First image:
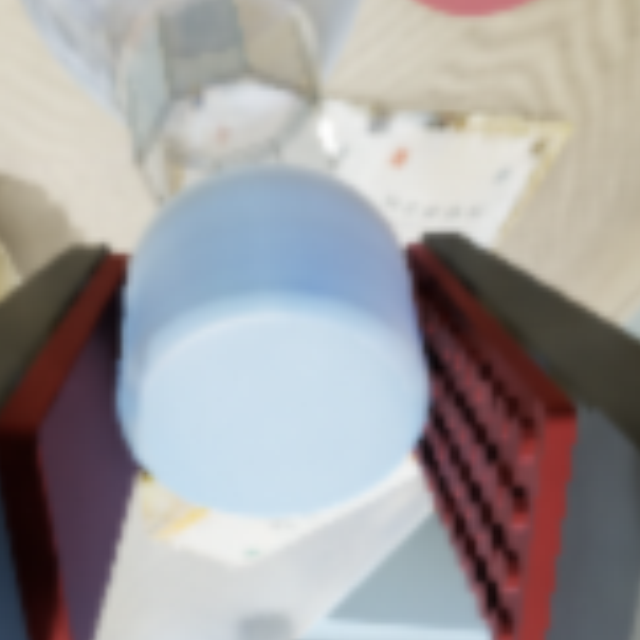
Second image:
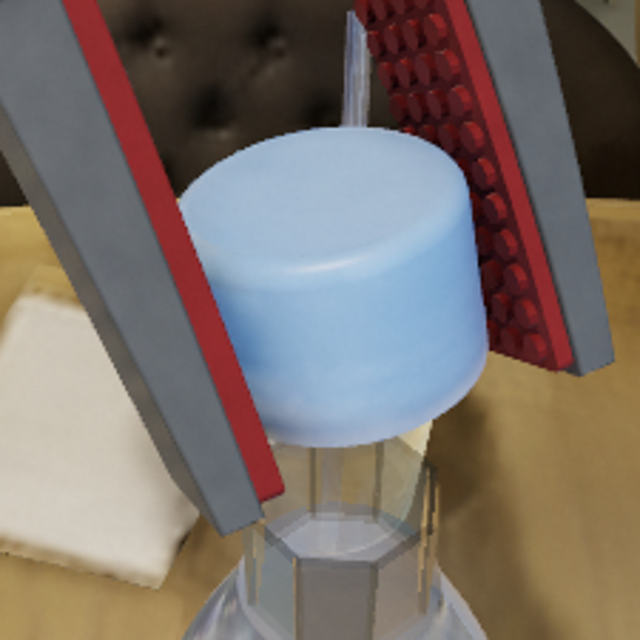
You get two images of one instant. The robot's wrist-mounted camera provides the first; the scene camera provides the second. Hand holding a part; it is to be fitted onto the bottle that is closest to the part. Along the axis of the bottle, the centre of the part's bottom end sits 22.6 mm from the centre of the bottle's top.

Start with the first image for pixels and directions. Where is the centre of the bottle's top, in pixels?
(238, 165)

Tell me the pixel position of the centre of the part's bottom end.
(267, 290)

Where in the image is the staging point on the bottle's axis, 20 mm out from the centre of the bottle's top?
(261, 273)

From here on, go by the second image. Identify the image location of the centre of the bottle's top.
(341, 492)

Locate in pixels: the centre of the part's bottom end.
(347, 359)

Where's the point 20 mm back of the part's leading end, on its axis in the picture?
(317, 208)

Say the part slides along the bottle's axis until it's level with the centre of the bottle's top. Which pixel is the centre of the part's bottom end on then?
(344, 492)

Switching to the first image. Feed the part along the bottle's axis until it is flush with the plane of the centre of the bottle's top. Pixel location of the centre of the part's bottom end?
(241, 166)

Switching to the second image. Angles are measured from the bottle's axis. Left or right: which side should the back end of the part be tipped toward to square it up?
Right

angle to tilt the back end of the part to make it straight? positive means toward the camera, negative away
+4°

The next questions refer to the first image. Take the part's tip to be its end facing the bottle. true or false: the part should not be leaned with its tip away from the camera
true

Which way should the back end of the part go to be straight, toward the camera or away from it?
Away from the camera, by 9°.
